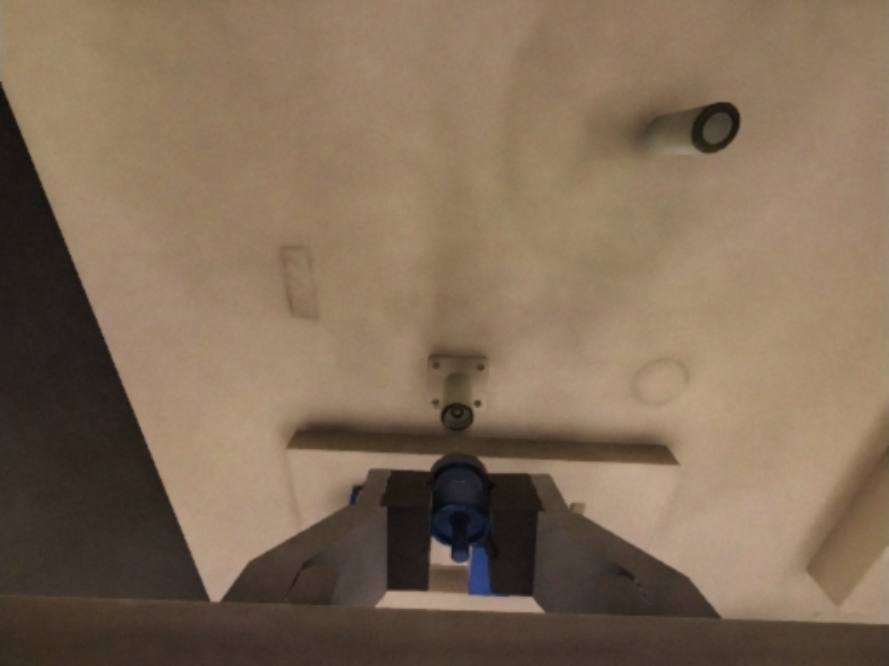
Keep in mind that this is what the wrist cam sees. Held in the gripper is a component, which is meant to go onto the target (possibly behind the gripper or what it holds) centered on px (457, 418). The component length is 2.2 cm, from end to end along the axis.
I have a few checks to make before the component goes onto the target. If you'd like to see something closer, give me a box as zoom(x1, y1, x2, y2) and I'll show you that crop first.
zoom(330, 370, 580, 620)
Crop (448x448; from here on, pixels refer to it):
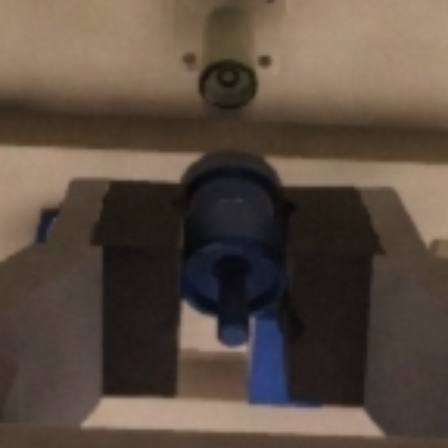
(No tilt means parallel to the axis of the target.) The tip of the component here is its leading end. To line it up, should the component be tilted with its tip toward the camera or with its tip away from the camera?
Tilt it 4° with its tip toward the camera.
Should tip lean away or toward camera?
toward
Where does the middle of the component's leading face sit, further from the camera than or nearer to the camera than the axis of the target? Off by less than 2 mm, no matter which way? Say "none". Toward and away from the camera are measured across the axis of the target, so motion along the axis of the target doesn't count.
Further
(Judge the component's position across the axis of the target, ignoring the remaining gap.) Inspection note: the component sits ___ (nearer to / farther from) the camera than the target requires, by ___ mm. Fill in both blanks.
Farther from, 12.6 mm
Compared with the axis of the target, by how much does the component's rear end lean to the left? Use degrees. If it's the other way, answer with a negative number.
-1
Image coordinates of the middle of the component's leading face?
(230, 190)
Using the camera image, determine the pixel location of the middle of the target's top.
(228, 87)
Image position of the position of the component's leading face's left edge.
(177, 190)
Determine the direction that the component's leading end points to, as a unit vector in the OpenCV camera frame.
[0.02, -0.36, 0.93]
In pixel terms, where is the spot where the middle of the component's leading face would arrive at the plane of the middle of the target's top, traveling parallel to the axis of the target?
(230, 156)
